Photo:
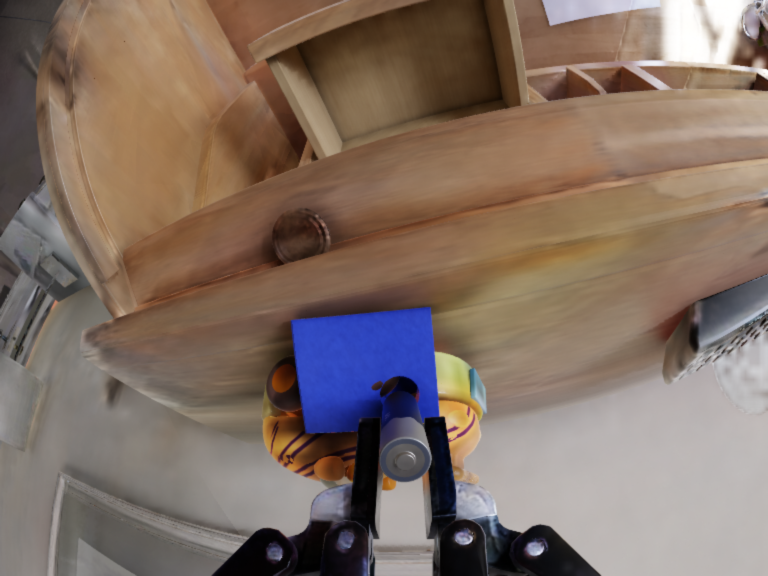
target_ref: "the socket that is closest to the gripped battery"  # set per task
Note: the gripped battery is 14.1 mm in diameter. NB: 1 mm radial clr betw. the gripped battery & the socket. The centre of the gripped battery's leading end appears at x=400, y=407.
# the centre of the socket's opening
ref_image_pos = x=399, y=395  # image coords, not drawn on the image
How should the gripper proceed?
Shift the gripped battery 4.7 mm toward the camera. Then slide it straight in.
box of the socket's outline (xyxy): [379, 376, 419, 413]
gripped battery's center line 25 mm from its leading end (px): x=402, y=429
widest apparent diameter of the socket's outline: 40 px
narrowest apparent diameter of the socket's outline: 37 px
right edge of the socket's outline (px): x=419, y=393
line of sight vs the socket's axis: 16 deg
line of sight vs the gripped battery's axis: 17 deg
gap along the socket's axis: 2.0 mm
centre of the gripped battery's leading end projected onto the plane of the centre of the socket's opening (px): x=400, y=405
